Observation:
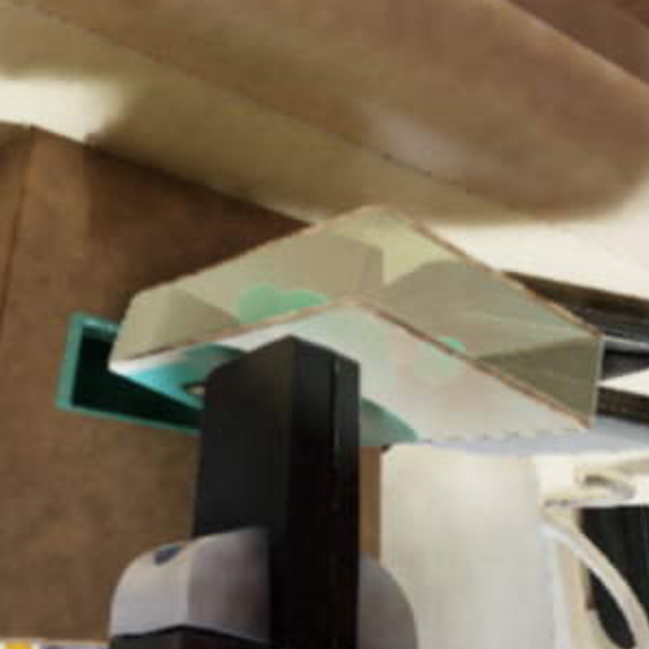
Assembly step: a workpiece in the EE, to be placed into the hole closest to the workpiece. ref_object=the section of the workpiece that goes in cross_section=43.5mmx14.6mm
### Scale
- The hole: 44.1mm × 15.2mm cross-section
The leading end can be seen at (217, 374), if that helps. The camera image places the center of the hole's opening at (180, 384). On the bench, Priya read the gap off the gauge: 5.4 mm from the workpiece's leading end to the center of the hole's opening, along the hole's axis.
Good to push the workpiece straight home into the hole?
No. Swing the workpiece's back end 6 degrees away from the camera, pivoting on its leading end. Roll it 12 degrees counterclockwise, as seen from its back end. Move the workpiece 5 mm toward the camera. Then push it straight in.
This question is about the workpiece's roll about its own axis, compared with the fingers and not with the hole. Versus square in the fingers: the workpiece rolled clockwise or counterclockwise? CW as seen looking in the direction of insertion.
clockwise
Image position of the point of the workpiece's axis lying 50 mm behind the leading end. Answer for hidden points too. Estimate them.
(393, 335)
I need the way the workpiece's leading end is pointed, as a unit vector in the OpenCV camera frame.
[-0.54, 0.28, 0.79]
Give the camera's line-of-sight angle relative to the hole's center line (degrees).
35 degrees
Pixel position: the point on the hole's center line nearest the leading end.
(197, 380)
